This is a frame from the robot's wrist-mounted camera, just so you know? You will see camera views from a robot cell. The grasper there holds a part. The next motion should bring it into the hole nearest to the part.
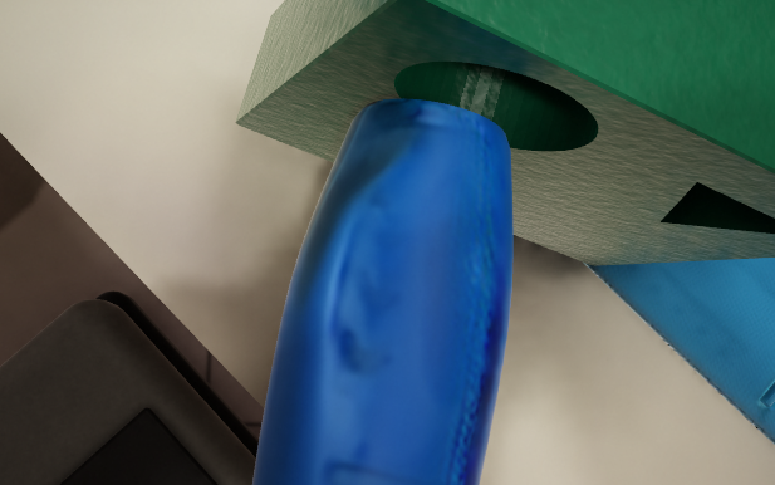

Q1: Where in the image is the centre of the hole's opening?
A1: (494, 110)

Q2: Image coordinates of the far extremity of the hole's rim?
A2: (482, 141)

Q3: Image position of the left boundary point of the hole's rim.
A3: (394, 82)

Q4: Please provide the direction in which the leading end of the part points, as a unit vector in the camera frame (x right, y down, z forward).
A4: [0.19, -0.97, 0.17]

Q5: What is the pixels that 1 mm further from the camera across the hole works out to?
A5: 1.9

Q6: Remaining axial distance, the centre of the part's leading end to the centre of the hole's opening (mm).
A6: 5.5 mm

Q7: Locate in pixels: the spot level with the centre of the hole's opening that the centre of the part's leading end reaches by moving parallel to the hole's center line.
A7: (441, 95)

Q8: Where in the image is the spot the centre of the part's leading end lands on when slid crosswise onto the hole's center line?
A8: (486, 137)

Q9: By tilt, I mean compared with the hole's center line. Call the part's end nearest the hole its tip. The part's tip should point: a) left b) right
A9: b

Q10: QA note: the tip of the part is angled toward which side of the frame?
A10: Left

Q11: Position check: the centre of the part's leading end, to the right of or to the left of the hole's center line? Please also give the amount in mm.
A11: 10.4 mm left

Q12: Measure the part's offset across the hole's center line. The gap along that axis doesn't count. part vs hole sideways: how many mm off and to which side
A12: 10.4 mm, left
